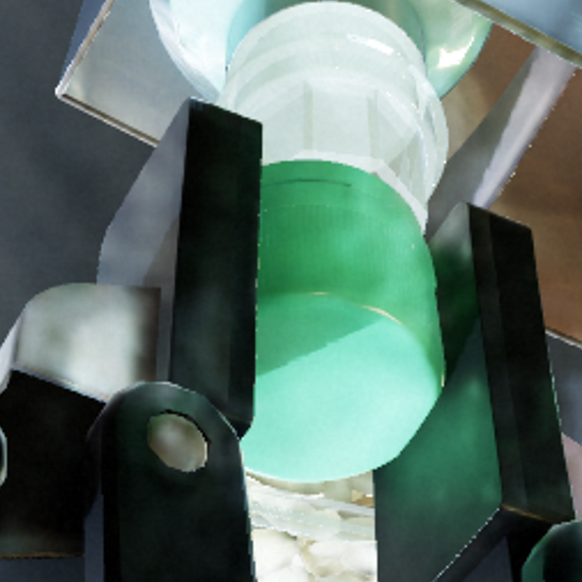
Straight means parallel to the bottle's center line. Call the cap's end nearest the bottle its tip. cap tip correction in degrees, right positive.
2.5
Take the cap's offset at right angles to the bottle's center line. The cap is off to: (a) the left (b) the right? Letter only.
a
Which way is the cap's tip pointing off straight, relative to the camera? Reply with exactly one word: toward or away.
toward
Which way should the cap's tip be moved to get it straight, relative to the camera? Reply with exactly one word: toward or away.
away
